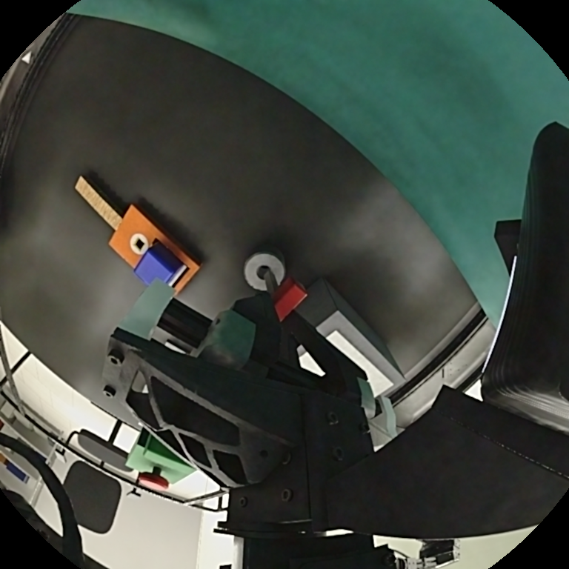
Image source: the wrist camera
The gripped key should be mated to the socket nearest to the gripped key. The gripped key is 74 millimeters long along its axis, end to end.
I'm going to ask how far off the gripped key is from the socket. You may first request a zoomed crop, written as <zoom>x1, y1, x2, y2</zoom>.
<zoom>210, 240, 310, 340</zoom>
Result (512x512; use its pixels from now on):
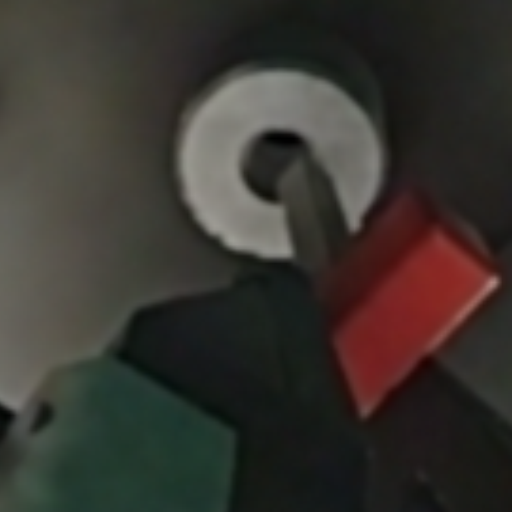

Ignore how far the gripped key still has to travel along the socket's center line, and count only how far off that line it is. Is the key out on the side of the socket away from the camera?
No

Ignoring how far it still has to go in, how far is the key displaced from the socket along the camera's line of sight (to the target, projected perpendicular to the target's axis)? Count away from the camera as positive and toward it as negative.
-3.8 mm

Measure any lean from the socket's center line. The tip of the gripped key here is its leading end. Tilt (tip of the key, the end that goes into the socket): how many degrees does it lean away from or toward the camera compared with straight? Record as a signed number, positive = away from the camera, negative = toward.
3°

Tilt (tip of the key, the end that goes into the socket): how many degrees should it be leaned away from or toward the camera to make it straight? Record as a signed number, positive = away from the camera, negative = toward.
-3°

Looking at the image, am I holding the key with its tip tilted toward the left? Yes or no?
Yes

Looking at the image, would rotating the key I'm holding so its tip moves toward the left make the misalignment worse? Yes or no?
Yes

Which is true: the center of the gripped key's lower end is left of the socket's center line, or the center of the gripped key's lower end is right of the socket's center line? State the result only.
right

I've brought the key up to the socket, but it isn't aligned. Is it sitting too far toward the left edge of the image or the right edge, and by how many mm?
The right edge, 4.6 mm
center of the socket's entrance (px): (281, 165)
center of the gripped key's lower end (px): (304, 179)
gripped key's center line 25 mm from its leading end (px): (317, 229)
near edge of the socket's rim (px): (283, 127)
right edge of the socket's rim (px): (321, 167)
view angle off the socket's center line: 22°
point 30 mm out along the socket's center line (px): (276, 227)
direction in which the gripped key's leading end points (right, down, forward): [-0.15, -0.38, 0.91]
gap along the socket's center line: 15.7 mm
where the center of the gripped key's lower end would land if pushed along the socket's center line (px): (305, 149)
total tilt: 7°
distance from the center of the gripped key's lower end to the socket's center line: 6.0 mm
